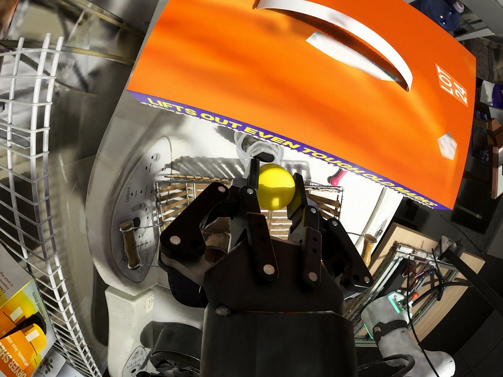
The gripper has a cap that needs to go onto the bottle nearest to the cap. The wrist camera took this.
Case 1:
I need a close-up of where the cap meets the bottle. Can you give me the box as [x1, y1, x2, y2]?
[220, 120, 320, 220]
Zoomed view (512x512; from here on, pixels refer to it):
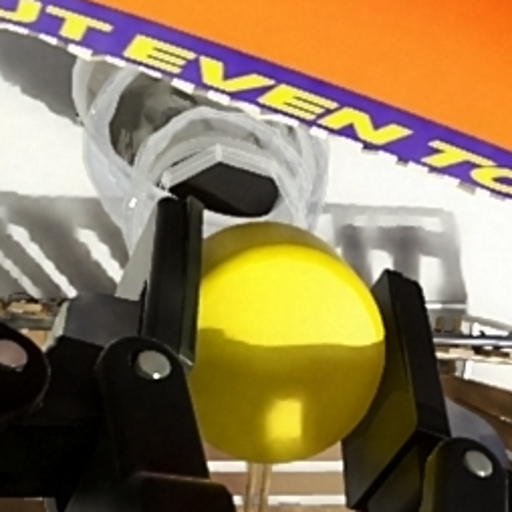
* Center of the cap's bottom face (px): (260, 328)
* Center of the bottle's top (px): (225, 234)
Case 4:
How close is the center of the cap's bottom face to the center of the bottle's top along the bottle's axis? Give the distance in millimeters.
Can't tell exactly when looking along the axis: about 16 to 39 mm. A look from the side would settle it.
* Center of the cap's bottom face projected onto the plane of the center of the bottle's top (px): (251, 279)
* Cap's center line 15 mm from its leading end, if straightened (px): (265, 358)
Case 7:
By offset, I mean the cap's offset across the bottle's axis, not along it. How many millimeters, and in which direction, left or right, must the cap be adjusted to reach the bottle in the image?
5.0 mm, left
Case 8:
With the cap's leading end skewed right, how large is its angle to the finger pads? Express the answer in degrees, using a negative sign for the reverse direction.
1
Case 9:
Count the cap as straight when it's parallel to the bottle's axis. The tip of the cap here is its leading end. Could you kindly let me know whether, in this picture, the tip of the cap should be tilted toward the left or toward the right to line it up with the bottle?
The tip should be tilted toward the right.
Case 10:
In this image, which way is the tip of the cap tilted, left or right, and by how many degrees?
Left, 8 degrees
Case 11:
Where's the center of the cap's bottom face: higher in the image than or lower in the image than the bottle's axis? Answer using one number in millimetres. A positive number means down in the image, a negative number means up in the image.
8.7
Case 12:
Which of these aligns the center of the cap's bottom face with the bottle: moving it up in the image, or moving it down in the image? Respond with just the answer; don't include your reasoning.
Up
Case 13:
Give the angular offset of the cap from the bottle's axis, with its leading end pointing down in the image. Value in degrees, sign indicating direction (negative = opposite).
1
